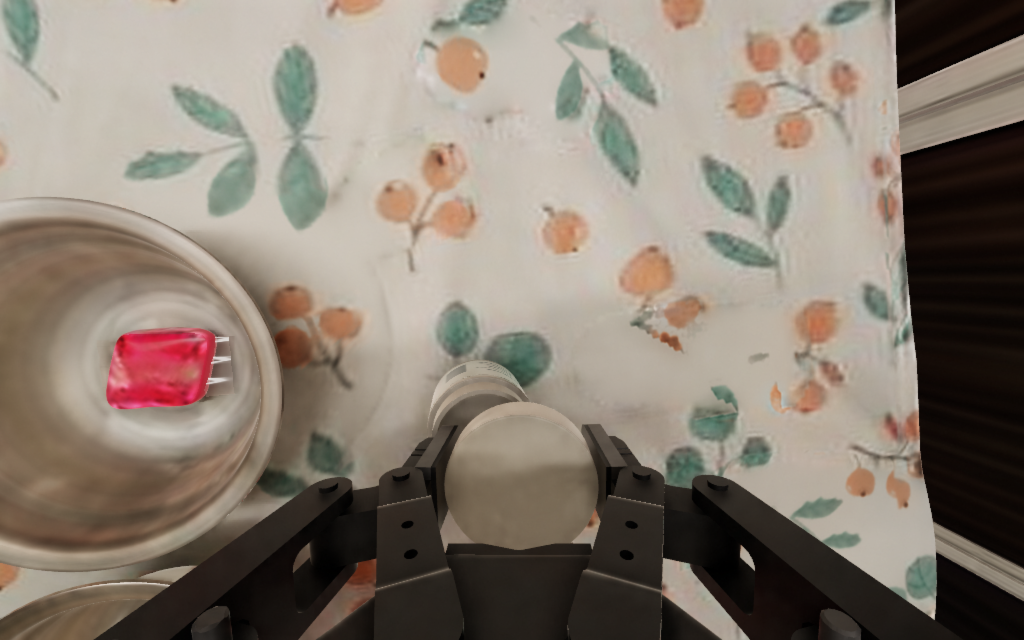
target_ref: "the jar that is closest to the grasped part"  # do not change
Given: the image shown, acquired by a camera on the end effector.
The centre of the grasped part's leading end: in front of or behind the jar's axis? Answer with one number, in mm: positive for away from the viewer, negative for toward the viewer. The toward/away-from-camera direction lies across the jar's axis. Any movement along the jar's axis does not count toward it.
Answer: 5.9
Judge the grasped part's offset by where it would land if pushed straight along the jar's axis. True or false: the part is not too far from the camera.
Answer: False
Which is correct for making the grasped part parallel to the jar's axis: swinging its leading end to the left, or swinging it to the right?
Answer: Left
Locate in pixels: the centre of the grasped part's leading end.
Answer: (521, 469)
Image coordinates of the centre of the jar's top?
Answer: (484, 440)
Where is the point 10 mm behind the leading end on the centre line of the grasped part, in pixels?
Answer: (520, 485)
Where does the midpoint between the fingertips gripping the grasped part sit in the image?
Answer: (521, 451)
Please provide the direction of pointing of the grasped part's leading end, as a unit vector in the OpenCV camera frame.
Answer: [0.03, -0.12, 0.99]
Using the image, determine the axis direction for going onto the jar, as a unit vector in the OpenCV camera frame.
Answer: [-0.14, -0.10, 0.98]
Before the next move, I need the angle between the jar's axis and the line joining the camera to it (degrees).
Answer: 24.0 deg
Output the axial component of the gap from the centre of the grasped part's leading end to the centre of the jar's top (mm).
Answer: 19.4 mm
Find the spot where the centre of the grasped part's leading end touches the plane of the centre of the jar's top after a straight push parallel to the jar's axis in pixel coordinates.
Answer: (513, 446)
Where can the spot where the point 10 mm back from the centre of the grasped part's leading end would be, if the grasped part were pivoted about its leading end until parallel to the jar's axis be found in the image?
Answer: (526, 484)
